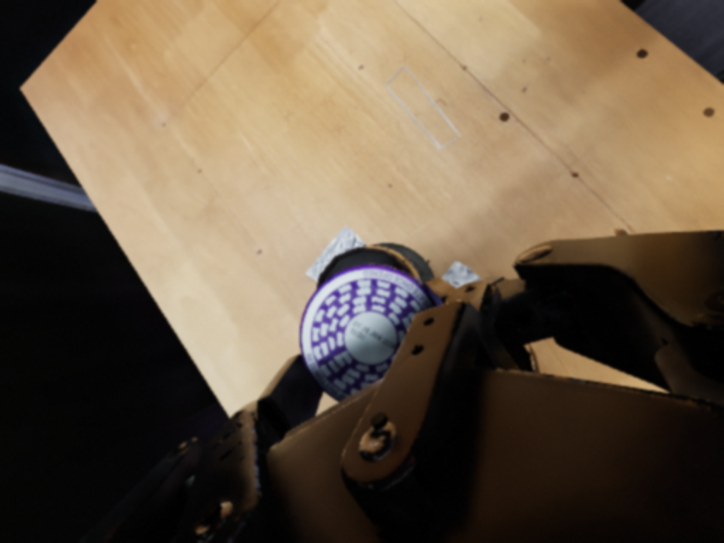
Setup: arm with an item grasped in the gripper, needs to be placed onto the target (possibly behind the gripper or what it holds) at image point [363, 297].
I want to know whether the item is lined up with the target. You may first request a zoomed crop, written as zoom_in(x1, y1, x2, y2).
zoom_in(210, 150, 530, 470)
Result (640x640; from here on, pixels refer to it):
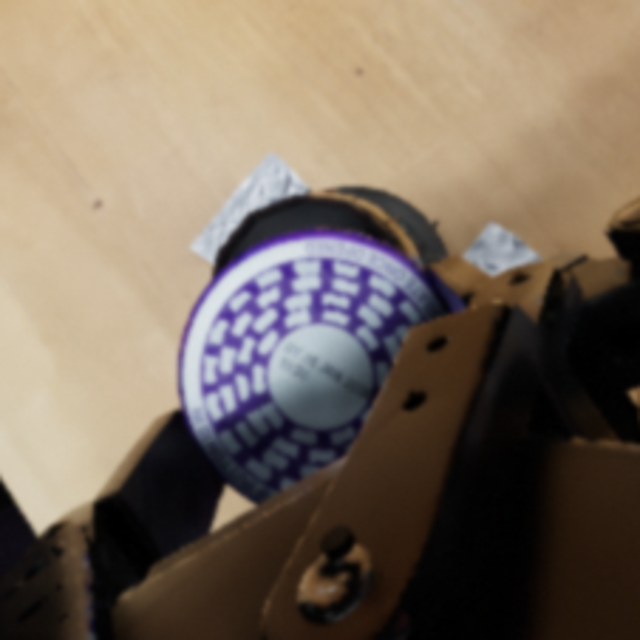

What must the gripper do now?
Swing the item's rear end 5 degrees to the left and 4 degrees toward the top of the picture, pivoting on its leading end. Shift the item 9 mm to the left and 16 mm toward the top of the picture. Then slide it straight on.
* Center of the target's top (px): [305, 296]
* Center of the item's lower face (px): [321, 368]
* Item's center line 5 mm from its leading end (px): [320, 374]
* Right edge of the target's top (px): [409, 297]
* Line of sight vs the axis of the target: 11 degrees
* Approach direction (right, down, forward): [0.18, 0.05, 0.98]

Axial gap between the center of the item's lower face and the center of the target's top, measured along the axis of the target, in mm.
Can't tell exactly from nearly end-on: probably 23 to 40 mm. A side view would settle it.
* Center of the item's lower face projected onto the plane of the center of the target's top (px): [336, 351]
